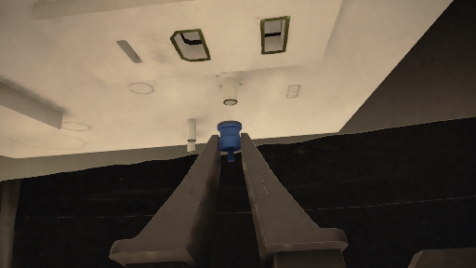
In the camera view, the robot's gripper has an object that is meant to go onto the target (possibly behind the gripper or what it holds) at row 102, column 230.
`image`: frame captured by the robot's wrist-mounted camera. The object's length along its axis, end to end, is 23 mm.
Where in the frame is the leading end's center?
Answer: (229, 124)

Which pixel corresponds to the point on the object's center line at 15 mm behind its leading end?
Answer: (230, 148)

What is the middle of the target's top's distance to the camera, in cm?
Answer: 15.6 cm

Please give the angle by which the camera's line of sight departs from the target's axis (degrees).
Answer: 65.7

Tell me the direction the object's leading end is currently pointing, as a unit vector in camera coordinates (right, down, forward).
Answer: [-0.05, -0.95, 0.31]

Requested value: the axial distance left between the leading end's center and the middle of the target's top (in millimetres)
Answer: 12.2

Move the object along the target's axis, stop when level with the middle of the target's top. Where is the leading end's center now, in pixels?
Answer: (228, 105)

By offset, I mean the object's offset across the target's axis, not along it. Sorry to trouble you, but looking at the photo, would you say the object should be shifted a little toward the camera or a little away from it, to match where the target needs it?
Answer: toward

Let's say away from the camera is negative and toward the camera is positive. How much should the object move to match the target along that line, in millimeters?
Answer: +3.6 mm

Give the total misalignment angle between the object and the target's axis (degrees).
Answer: 0.9
